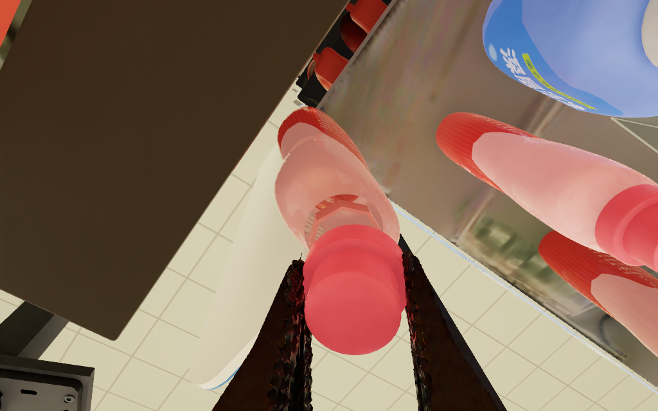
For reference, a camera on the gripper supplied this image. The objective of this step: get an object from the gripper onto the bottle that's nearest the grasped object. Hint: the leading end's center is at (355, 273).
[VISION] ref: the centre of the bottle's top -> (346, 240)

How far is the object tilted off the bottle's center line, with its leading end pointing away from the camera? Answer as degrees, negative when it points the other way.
8
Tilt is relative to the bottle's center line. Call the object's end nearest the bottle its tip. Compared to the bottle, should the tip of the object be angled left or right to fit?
Left.
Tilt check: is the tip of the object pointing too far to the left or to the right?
right
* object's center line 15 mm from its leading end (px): (353, 294)
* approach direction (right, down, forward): [-0.09, -0.37, 0.92]
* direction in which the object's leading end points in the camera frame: [0.10, -0.28, 0.95]
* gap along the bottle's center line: 26 mm
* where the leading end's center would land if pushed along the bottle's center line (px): (345, 240)
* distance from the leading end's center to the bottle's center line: 0 mm
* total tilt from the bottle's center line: 12 degrees
